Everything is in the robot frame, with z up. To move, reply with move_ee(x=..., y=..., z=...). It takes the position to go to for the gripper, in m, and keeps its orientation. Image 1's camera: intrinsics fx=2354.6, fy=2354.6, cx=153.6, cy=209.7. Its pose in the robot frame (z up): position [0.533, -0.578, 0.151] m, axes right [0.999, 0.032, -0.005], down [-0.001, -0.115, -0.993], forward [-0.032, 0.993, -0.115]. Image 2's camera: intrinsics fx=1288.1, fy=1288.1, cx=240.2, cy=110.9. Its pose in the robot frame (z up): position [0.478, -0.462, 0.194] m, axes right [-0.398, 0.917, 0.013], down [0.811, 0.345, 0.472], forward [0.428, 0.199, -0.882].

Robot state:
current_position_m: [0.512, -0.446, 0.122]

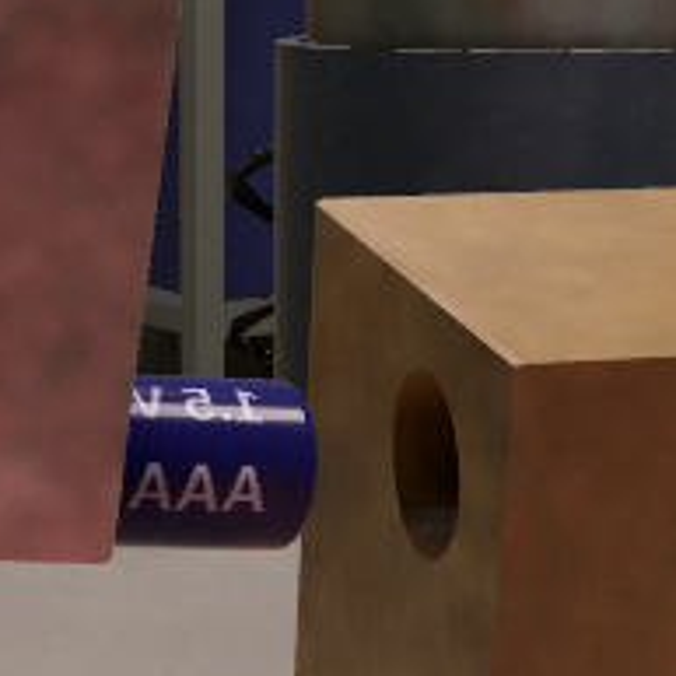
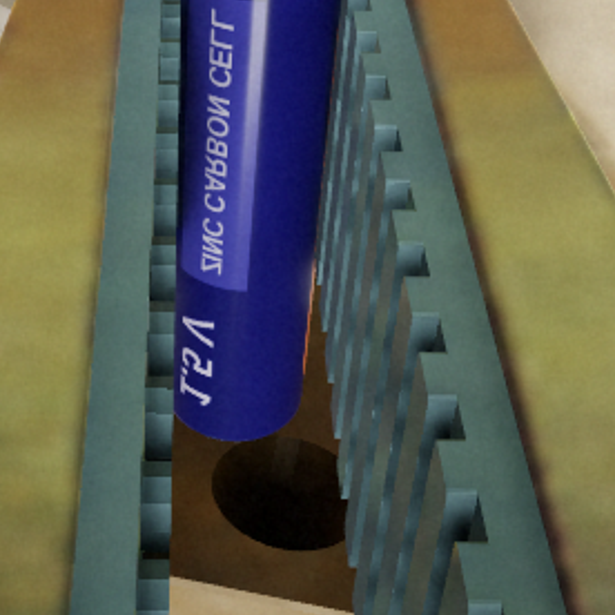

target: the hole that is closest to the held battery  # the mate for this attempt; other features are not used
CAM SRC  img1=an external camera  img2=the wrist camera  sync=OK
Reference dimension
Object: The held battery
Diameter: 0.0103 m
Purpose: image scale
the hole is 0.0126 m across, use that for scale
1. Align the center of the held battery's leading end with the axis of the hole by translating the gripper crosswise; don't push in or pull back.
move_ee(x=0.510, y=-0.440, z=0.120)
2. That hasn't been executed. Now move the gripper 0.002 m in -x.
move_ee(x=0.510, y=-0.446, z=0.122)
